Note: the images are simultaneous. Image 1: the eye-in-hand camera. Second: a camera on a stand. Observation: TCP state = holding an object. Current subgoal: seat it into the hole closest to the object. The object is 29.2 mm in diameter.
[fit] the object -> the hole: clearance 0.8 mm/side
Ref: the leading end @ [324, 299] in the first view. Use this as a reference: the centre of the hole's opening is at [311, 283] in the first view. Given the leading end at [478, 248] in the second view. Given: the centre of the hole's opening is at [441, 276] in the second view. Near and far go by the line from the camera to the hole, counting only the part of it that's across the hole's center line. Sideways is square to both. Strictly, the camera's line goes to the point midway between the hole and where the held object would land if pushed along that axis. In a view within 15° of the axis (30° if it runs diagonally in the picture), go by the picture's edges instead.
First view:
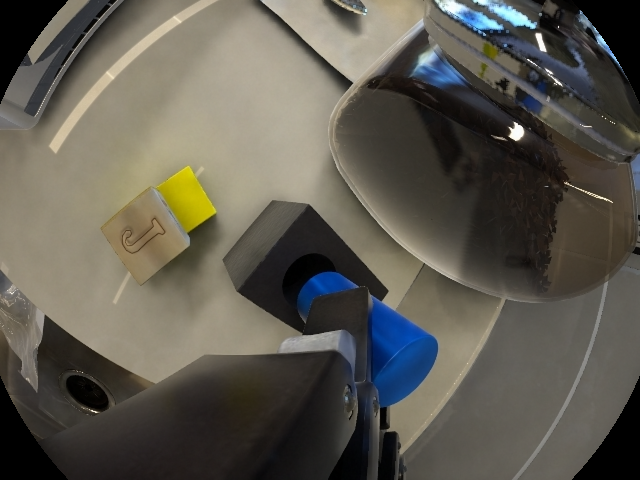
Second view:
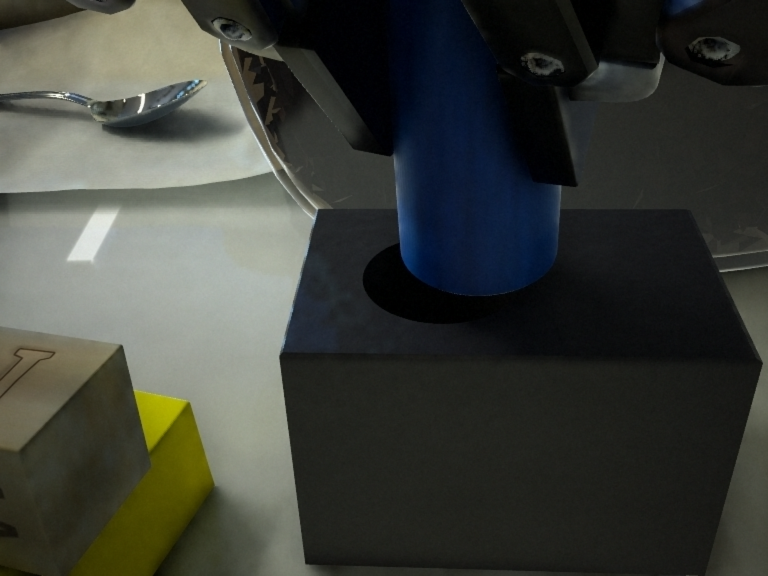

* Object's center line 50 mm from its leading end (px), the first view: [388, 358]
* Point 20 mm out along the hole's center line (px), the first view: [331, 298]
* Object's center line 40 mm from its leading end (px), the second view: [477, 44]
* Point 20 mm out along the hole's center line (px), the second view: [442, 185]
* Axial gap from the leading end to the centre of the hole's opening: 7.8 mm
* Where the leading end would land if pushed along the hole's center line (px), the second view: [476, 283]
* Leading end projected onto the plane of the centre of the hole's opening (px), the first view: [316, 293]
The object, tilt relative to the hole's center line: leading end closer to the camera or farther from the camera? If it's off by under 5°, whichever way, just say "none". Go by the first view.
none
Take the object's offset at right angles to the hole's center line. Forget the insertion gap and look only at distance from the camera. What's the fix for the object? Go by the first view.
Move it toward the camera.
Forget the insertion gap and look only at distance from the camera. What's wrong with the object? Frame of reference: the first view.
Too far from the camera.
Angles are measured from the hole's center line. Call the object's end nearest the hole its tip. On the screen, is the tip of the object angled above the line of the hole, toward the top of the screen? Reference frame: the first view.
Yes
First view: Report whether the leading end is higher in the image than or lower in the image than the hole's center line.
Lower
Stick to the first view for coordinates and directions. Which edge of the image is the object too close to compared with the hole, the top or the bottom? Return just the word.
bottom
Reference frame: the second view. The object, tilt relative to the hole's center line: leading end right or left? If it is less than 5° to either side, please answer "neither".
neither
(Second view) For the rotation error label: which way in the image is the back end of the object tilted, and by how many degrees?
Left, 2°
